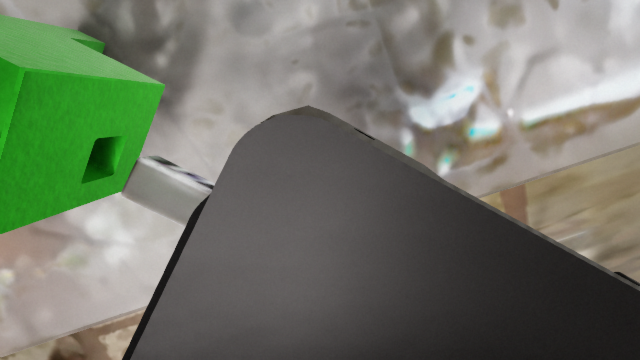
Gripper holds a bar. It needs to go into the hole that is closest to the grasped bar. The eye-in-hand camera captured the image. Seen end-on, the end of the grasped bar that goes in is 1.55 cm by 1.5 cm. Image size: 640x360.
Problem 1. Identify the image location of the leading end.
(137, 173)
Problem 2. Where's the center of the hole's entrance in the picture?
(105, 158)
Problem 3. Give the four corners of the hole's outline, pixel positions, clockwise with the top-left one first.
(95, 138), (128, 134), (113, 175), (80, 184)
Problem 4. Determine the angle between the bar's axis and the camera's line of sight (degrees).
73°
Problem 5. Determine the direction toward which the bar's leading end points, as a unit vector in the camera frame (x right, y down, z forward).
[-0.89, -0.45, -0.11]
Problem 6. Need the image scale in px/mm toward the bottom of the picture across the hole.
2.9
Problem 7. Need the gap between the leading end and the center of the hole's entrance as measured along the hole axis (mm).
13.7 mm
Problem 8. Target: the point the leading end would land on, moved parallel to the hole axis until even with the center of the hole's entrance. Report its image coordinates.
(101, 156)
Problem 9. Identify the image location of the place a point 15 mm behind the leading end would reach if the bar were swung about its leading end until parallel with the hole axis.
(177, 193)
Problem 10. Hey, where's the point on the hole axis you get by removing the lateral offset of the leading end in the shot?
(140, 175)
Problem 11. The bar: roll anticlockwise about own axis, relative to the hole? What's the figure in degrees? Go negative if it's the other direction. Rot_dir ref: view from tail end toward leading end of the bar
-8
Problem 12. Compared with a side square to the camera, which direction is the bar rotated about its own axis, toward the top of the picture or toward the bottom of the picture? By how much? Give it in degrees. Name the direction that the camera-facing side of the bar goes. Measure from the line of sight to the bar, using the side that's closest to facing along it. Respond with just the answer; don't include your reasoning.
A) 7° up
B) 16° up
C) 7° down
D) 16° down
D
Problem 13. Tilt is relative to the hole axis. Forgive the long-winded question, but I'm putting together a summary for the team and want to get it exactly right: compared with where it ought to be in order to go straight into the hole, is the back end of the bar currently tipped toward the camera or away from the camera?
Away
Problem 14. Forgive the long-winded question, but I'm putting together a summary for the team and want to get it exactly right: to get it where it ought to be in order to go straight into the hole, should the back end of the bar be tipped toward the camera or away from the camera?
Toward
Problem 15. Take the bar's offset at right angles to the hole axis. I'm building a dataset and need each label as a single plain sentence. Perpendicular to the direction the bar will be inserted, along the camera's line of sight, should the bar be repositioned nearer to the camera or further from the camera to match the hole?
It should be repositioned further from the camera.
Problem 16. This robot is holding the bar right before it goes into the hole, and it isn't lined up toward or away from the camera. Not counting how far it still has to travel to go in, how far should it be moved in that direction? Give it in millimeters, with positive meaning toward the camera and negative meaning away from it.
-2.8 mm
